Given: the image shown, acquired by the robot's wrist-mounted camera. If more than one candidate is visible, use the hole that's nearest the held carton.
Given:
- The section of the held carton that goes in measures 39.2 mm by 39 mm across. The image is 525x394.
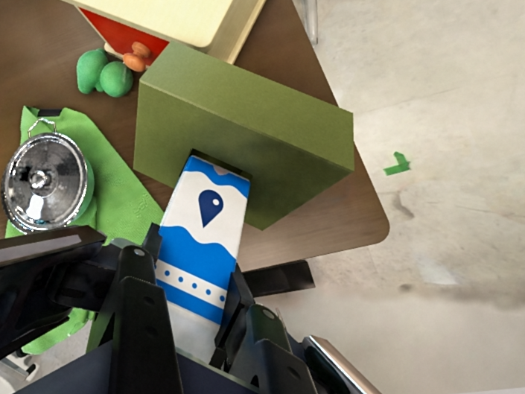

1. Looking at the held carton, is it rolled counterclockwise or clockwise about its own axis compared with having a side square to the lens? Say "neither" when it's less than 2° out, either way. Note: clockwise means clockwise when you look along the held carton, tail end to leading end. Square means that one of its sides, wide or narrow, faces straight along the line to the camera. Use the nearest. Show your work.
Across its leading end, its midline runs from (183, 169) to (237, 192)
Square to the camera, that would run from (183, 171) to (238, 190)
So it's rolled about 9° clockwise
Answer: Clockwise

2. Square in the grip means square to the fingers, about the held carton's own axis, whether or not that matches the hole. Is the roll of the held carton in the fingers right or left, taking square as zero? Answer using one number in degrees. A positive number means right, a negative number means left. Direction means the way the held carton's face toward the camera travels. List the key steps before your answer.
Across its leading end, its midline runs from (183, 169) to (237, 192)
Square in the fingers, that would run from (184, 168) to (237, 192)
So it's rolled about 2° left
Answer: -2

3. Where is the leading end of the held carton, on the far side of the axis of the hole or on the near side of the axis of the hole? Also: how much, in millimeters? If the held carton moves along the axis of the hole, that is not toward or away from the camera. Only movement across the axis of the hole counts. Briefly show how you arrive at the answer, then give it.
Leading end at (210, 180), hole at (212, 176)
Gap along the axis ≈ 2.2 mm
Pushed straight in, it lands at (211, 177)
Its miss has a component of 1.5 px to the far side
Scale that way ≈ 0.81 px/mm
Offset = 1.5 / 0.81 = 1.9 mm
Answer: Far side, 1.9 mm

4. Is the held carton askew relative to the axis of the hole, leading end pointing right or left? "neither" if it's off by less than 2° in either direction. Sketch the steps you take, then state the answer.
Leading end at (210, 180)
50 mm back along its center line: (187, 255)
If it were straight, that would be at (181, 254)
The difference has a component of 5.3 px right
At about 1.92 px/mm, that's 5.3 / 1.92 = 2.8 mm
Its tail end leans asin(2.8 / 50) = 3° that way, so its leading end points left
Answer: Left

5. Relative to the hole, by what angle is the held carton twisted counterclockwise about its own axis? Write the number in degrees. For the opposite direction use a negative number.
-1

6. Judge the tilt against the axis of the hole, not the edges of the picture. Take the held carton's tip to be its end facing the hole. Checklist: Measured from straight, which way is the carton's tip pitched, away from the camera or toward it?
The tip is pitched 4° away from the camera.

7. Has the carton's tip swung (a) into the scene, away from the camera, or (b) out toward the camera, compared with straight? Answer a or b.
a
